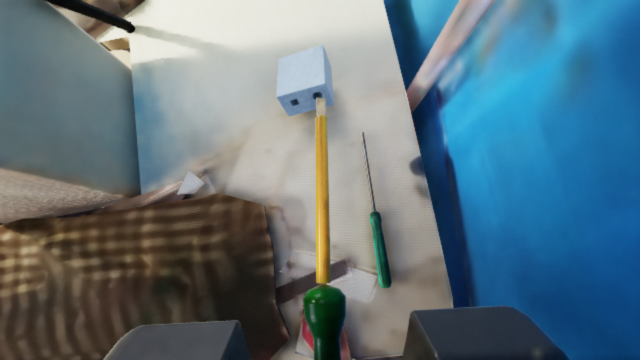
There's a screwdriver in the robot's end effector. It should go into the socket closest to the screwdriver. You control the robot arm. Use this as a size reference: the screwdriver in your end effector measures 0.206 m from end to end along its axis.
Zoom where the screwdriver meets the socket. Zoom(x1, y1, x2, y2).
zoom(250, 50, 350, 150)
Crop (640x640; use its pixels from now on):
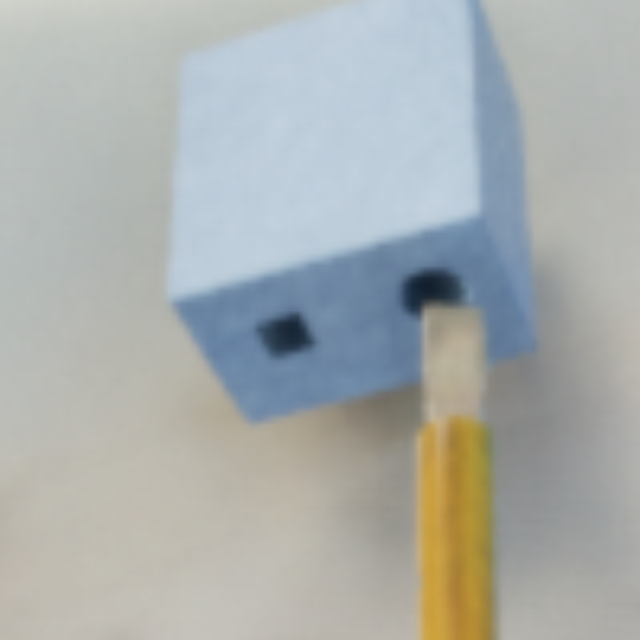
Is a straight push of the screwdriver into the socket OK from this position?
Not yet. Tilt the screwdriver's back end 9° to the near side, pivoting on its leading end. Move the screwdriver 1.9 mm left and 3.2 mm to the far side. Then push it straight in.
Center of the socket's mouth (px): (435, 295)
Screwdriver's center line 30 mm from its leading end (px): (464, 568)
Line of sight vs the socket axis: 45°
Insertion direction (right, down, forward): [-0.03, -0.88, 0.48]
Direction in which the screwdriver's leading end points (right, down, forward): [-0.03, -0.94, 0.33]
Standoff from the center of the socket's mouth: 4.9 mm
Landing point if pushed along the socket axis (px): (452, 272)
